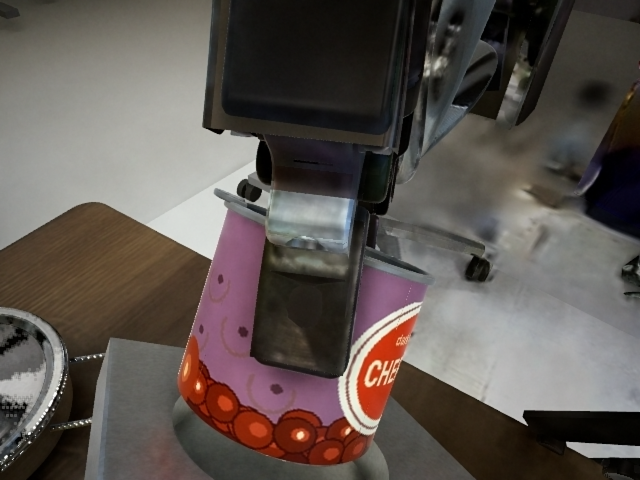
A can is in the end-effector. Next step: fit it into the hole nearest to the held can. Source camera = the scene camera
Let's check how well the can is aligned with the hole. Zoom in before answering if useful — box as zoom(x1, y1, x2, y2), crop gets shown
zoom(0, 90, 390, 480)
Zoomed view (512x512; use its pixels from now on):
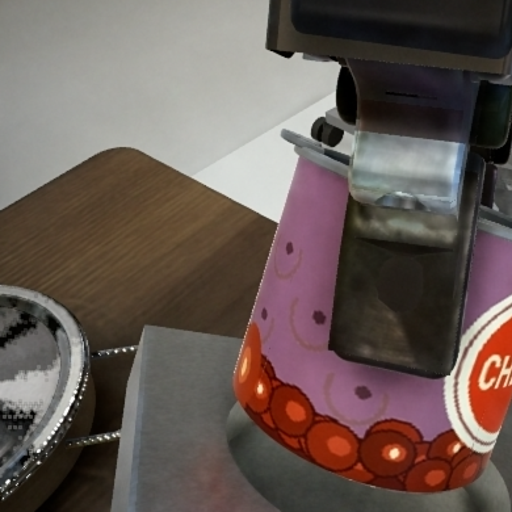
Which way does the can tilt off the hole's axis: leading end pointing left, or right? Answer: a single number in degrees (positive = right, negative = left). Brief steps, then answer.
Leading end at [359, 410]
10 mm back along its center line: [374, 371]
If it were straight, that would be at [372, 371]
The difference has a component of 1.8 px right
At about 4.29 px/mm, that's 1.8 / 4.29 = 0.4 mm
Its rear end leans asin(0.4 / 10) = 2° that way, so its leading end points left
So: -2
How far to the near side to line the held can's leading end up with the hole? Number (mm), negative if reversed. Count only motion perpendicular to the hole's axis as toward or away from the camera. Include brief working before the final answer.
Leading end at [359, 410], hole at [371, 450]
Gap along the axis ≈ 5.0 mm
Pushed straight in, it lands at [353, 430]
Its miss has a component of 12.5 px to the far side
Scale that way ≈ 2.19 px/mm
Offset = 12.5 / 2.19 = 5.7 mm
So: 5.7
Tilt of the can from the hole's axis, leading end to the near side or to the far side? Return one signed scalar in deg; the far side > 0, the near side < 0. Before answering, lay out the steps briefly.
If it were straight, the can would be seen about 65° from end-on
It's seen about 66° from end-on
Its rear end leans 66 - 65 = 1° to the far side, so its leading end points to the near side
So: -1
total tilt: 3 degrees
